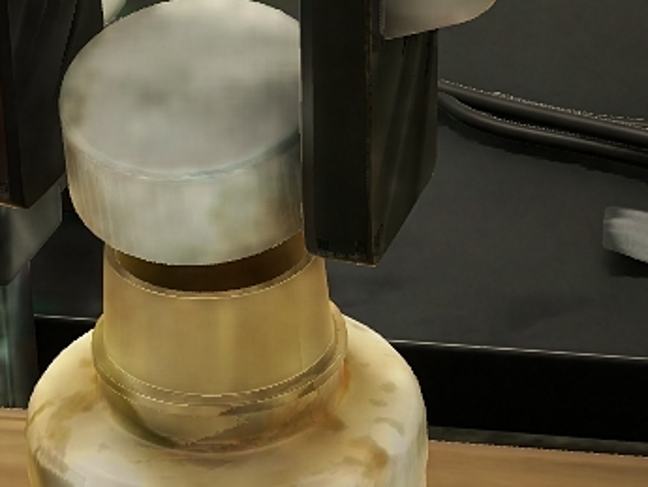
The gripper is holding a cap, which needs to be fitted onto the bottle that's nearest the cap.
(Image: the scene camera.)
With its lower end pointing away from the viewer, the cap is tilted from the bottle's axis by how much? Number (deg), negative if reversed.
15
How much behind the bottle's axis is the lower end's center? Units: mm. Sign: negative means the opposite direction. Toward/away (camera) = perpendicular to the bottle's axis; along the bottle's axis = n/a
-1.8
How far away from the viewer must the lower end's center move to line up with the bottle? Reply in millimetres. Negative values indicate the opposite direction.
1.8
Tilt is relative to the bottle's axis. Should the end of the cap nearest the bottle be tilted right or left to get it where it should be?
left
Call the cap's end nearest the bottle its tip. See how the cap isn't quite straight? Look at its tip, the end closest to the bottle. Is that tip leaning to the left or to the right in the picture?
Right
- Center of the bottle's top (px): (211, 239)
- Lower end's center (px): (206, 168)
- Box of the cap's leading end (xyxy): [69, 76, 345, 267]
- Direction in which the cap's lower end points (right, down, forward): [0.18, 0.76, 0.62]
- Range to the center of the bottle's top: 29.9 cm
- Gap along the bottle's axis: 9.2 mm
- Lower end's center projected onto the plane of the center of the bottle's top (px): (211, 248)
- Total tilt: 15°
